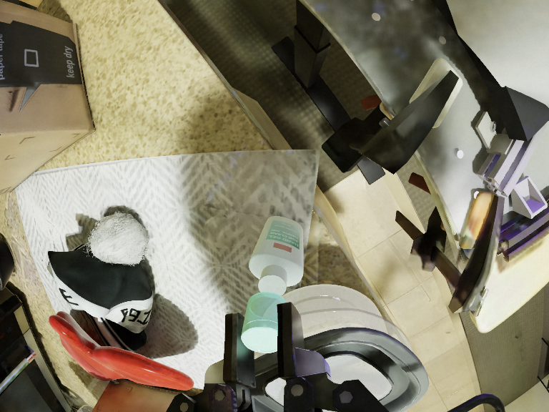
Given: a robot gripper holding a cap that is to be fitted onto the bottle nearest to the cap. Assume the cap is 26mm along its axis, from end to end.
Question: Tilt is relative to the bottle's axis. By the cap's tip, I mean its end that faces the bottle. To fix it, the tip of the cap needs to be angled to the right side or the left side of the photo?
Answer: It needs to be angled to the right side.
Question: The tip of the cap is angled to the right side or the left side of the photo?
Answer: It is angled to the left side.
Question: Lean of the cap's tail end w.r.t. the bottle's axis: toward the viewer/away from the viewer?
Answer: Away
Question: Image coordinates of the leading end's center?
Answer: (267, 305)
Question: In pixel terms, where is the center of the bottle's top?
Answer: (272, 286)
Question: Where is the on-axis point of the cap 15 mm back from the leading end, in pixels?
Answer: (265, 325)
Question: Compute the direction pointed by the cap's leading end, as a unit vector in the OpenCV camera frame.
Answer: [0.05, -0.40, 0.91]
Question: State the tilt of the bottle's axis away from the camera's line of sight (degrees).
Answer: 35°
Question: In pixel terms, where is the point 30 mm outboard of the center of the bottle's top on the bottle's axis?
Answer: (265, 317)
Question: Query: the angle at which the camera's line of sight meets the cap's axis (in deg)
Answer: 46°
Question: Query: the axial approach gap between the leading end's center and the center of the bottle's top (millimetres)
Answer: 19.4 mm
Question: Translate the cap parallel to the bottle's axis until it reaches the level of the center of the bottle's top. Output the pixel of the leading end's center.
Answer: (271, 286)
